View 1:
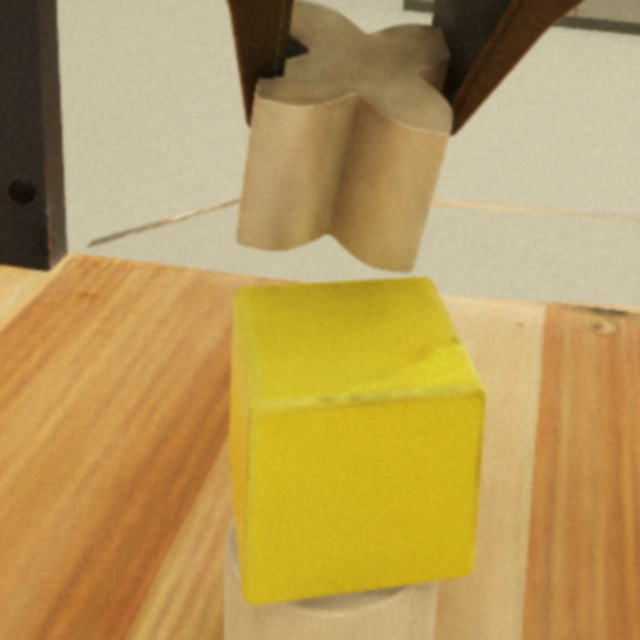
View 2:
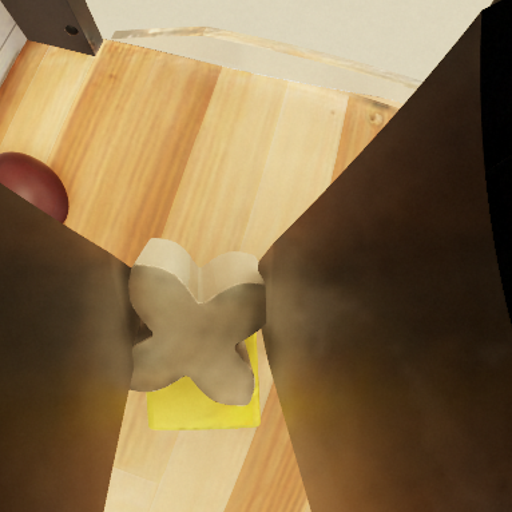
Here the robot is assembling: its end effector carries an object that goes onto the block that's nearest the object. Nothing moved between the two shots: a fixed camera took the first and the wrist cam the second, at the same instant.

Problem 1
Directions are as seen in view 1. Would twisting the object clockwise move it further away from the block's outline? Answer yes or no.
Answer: Yes

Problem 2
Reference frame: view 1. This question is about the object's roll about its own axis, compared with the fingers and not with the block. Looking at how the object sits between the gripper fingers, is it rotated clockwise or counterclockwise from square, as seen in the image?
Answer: Clockwise

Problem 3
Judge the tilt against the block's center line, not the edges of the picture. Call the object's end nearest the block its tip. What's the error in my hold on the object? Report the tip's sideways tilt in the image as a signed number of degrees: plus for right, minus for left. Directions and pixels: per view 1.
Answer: -6.7°

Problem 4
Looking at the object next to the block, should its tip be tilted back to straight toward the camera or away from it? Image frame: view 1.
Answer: Its tip should be tilted back toward the camera.

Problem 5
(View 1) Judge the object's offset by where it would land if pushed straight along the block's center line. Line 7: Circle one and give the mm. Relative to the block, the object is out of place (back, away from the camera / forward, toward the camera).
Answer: Back, away from the camera, 19.8 mm

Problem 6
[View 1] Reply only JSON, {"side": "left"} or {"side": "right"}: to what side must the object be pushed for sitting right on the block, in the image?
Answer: {"side": "right"}
